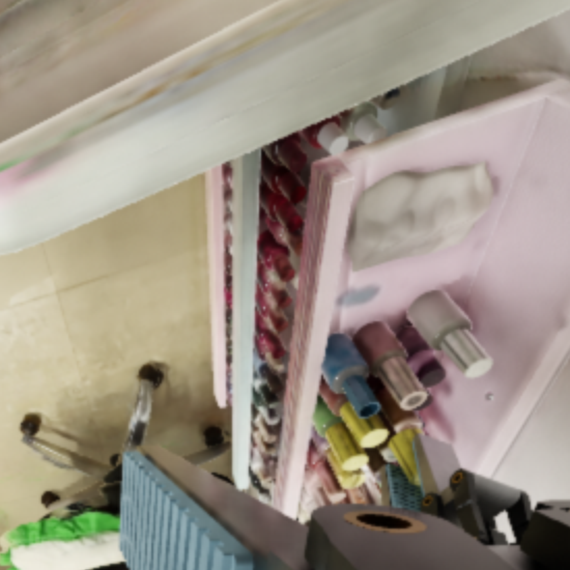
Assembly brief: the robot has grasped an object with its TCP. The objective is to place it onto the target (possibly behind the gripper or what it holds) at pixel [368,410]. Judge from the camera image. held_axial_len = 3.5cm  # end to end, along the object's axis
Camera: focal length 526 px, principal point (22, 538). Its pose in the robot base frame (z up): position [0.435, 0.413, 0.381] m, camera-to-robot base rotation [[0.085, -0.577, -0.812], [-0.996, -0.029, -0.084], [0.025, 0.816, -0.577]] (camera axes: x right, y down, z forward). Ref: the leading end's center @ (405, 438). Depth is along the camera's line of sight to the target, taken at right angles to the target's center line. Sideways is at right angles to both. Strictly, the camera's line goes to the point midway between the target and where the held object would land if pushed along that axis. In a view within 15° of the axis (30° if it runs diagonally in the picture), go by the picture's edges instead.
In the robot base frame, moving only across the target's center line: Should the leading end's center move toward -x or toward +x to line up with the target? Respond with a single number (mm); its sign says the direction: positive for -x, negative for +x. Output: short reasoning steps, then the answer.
Move to the right ≈ -9.8 mm, along [0.77, -0.63, 0.00]
Move further from the camera ≈ -2.2 mm, along [-0.63, -0.77, 0.00]
x: -9.8 × 0.77 + -2.2 × -0.63 = -6.2 mm
Answer: 6.2
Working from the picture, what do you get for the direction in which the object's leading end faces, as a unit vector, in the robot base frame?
[0.02, 0.01, -1.00]
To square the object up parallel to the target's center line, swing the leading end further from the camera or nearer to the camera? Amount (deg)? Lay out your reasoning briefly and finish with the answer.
If it were straight, the object would be seen about 55° from end-on
It's seen about 56° from end-on
Its back end leans 56 - 55 = 1° further from the camera, so its leading end points nearer to the camera
Answer: 1° further
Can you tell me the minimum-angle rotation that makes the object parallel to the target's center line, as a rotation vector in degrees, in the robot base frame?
[0, 1, 0]
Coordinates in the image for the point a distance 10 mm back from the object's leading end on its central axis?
(411, 448)
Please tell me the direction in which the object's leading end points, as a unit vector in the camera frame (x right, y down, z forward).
[-0.03, -0.83, 0.56]
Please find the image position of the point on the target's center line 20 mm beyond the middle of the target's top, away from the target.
(379, 428)
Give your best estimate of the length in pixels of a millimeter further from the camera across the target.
0.8
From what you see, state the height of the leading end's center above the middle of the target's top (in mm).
35.8
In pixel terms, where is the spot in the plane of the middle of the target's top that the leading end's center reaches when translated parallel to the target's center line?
(383, 404)
